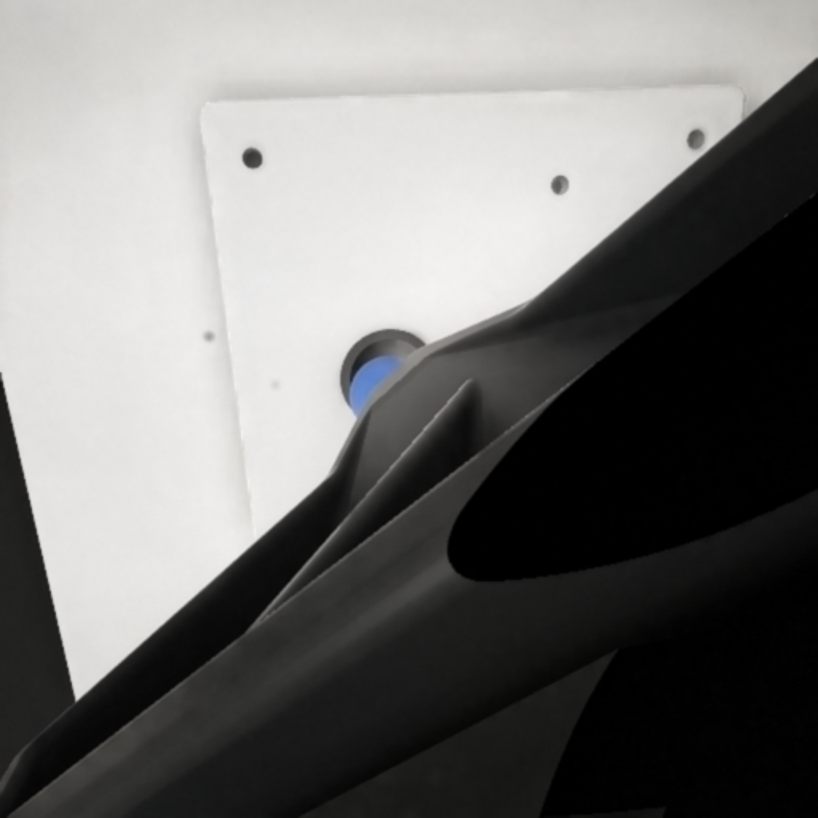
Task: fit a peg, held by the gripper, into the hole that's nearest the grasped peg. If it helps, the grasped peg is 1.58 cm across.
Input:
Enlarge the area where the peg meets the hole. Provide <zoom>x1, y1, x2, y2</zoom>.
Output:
<zoom>300, 290, 460, 450</zoom>
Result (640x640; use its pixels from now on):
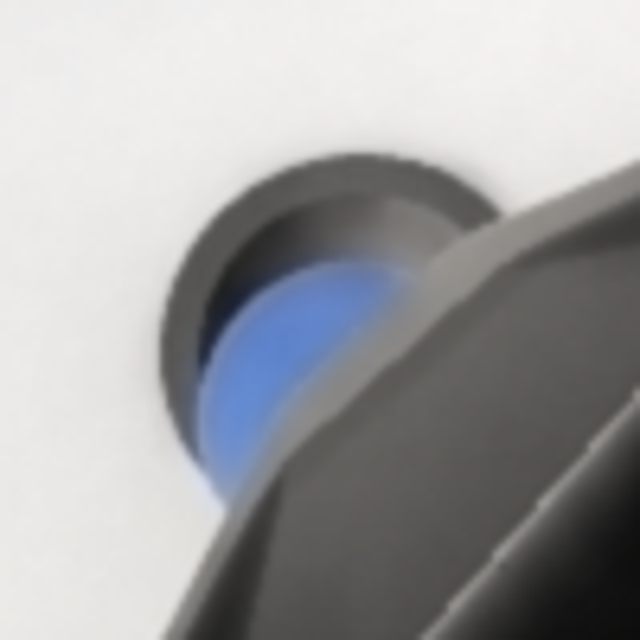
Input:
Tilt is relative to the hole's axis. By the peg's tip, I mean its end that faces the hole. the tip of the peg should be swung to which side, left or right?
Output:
right
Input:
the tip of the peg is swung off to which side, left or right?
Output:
left
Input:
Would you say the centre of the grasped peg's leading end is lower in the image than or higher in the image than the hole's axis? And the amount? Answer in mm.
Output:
1.7 mm lower
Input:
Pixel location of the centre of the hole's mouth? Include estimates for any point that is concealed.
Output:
(359,352)
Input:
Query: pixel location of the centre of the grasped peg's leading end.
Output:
(345,414)
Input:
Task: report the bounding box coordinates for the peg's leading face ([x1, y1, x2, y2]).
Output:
[194, 259, 492, 566]
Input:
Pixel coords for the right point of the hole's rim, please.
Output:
(518,348)
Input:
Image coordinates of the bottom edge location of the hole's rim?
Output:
(360,508)
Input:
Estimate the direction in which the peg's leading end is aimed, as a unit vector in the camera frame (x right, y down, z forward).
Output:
[-0.32, -0.18, 0.93]
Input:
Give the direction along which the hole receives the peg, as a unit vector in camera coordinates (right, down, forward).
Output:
[-0.13, -0.26, 0.96]
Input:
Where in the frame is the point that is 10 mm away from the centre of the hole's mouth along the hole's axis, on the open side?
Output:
(380,394)
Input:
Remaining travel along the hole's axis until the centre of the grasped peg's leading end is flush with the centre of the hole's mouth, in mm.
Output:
Can't tell exactly when looking along the axis: probably 0 to 11 mm. A side view would settle it.
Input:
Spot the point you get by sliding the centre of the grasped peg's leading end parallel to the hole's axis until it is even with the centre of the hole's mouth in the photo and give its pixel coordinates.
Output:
(333,385)
